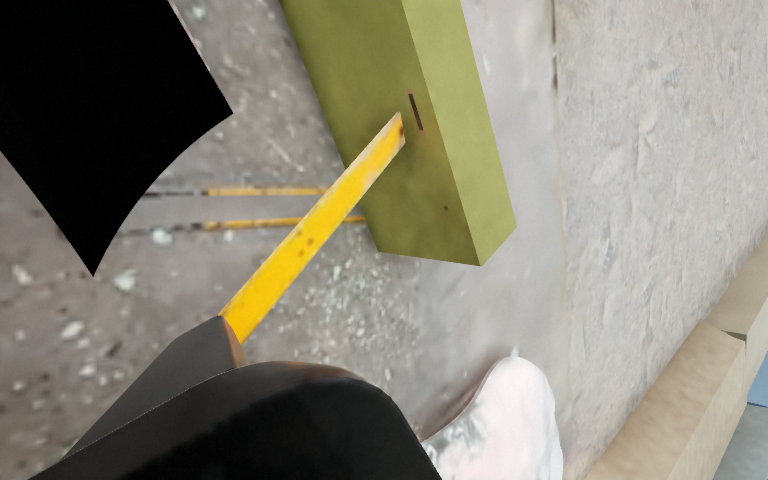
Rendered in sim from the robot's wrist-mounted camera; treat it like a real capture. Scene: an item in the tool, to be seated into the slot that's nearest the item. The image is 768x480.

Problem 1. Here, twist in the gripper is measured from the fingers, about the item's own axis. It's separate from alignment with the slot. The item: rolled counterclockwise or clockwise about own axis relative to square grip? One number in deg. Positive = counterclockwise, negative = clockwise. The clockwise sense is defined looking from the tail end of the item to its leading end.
-14
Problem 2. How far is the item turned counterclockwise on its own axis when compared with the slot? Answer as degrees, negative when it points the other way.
-14
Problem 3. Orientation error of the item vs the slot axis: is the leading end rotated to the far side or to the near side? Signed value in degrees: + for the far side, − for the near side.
8
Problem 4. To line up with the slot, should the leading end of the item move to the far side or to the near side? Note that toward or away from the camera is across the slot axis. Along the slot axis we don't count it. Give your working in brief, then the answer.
Leading end at (401, 127), slot at (415, 112)
Gap along the axis ≈ 2.9 mm
Pushed straight in, it lands at (407, 123)
Its miss has a component of 13.4 px to the far side
Scale that way ≈ 2.26 px/mm
Offset = 13.4 / 2.26 = 5.9 mm
=> Near side
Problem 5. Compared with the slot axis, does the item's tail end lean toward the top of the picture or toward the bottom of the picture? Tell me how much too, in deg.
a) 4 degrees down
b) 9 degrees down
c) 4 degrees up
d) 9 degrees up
b
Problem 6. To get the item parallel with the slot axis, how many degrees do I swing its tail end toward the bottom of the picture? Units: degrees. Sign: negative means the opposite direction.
-9
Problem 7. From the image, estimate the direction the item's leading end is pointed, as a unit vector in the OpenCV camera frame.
[0.43, -0.63, 0.64]
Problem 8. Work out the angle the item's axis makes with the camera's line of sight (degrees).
39 degrees
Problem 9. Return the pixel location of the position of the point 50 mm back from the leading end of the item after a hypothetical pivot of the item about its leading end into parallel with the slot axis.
(291, 206)
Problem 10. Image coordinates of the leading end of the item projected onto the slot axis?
(410, 116)
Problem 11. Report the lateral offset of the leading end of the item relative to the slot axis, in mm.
6.1 mm
